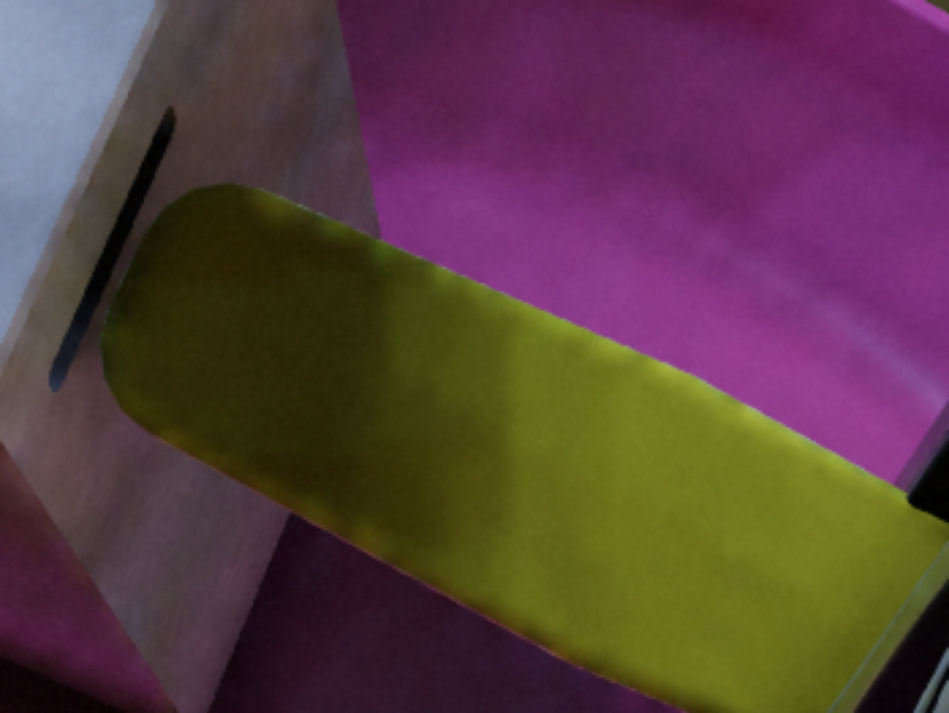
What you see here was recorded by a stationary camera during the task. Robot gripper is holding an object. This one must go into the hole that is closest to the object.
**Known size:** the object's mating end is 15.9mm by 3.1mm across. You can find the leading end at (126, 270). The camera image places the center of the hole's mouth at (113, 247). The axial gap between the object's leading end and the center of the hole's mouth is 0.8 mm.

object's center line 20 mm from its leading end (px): (467, 440)
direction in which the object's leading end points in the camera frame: [-0.88, -0.40, 0.26]
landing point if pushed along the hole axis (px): (113, 265)
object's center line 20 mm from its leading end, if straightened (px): (477, 409)
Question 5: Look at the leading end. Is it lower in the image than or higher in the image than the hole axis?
lower
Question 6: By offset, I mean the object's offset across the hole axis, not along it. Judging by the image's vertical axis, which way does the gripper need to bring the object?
Up
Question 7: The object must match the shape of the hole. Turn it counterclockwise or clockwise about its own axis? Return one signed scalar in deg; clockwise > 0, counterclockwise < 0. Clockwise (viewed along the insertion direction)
8
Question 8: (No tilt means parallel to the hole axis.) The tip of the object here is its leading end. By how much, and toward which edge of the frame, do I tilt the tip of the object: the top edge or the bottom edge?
5° toward the bottom edge
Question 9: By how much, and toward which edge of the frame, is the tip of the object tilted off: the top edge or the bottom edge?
5° toward the top edge
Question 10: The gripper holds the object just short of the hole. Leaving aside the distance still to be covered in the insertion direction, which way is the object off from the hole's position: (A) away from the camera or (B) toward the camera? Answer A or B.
A
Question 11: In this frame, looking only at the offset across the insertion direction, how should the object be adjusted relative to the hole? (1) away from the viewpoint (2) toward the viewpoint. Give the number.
2
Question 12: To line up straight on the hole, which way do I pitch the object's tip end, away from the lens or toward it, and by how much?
Away from the lens, 5°
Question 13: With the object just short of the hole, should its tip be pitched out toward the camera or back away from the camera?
Back away from the camera
